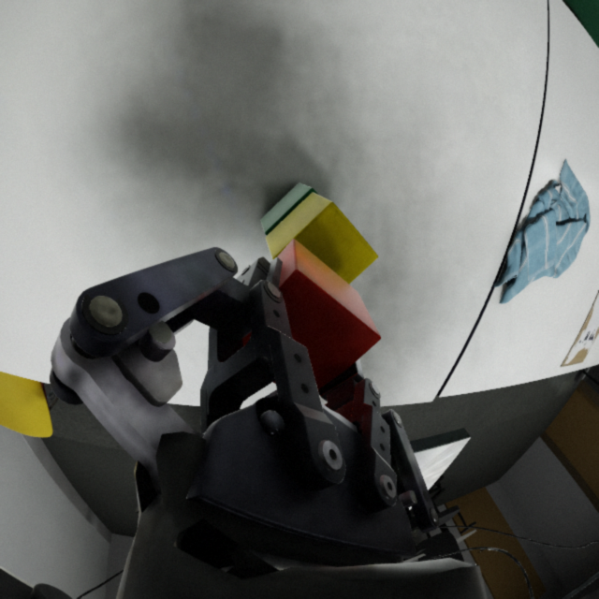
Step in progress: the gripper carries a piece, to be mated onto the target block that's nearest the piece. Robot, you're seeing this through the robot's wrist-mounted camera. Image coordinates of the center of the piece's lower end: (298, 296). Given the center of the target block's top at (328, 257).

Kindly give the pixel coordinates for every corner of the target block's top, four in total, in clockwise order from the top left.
(271, 259), (332, 200), (379, 257), (324, 307)

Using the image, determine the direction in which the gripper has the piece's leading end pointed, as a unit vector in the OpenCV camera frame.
[-0.04, -0.44, 0.90]

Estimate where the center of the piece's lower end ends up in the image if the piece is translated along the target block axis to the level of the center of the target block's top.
(293, 285)

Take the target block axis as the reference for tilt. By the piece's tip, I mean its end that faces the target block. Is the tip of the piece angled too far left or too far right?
Too far right

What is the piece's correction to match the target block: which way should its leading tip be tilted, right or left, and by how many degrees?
Left, 9 degrees

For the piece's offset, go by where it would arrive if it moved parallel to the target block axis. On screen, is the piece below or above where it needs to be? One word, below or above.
below

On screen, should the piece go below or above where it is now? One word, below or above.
above

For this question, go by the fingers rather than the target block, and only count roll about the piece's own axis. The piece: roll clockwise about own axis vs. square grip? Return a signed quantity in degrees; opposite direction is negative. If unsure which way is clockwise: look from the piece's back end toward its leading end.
-7

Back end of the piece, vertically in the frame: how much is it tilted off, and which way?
2°, up

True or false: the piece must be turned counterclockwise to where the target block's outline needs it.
False

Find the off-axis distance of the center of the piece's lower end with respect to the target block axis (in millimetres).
27.7 mm
